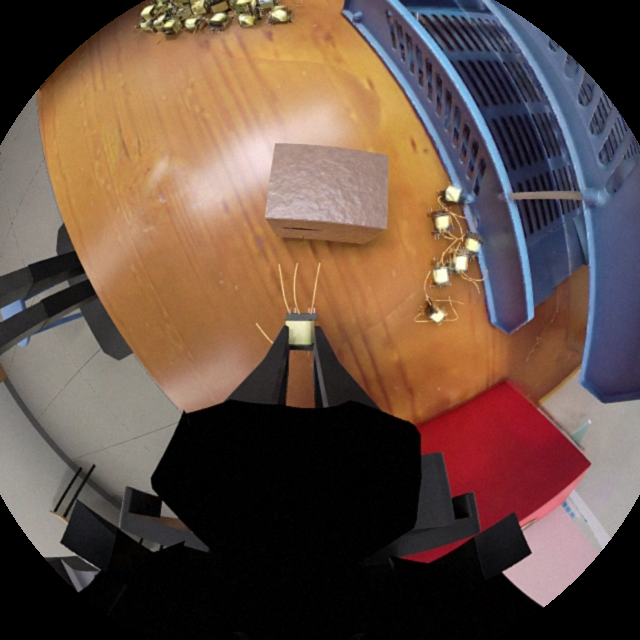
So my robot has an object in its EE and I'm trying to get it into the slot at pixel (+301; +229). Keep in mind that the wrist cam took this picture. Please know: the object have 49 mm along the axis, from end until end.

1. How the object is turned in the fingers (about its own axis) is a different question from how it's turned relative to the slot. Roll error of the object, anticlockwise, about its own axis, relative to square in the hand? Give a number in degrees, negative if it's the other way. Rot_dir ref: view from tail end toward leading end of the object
11
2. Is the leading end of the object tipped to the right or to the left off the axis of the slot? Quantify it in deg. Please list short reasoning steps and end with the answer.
Leading end at (299, 263)
30 mm back along its center line: (298, 320)
If it were straight, that would be at (295, 319)
The difference has a component of 2.8 px to the right
At about 1.9 px/mm, that's 2.8 / 1.9 = 1.5 mm
Its tail end leans asin(1.5 / 30) = 3° that way, so its leading end points to the left
Answer: Left, 3°
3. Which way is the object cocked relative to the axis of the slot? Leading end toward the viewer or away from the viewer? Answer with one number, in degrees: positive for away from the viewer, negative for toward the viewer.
8
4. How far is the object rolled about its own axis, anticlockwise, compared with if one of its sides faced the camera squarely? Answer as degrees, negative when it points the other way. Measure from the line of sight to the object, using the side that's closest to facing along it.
12
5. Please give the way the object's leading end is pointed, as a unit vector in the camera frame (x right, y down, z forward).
[0.01, -1.00, 0.00]
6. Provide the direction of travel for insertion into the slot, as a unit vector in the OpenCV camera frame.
[0.08, -0.99, -0.13]
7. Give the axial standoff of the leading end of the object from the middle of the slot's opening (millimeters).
20.9 mm
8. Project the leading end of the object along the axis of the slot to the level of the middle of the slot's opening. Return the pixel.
(302, 225)
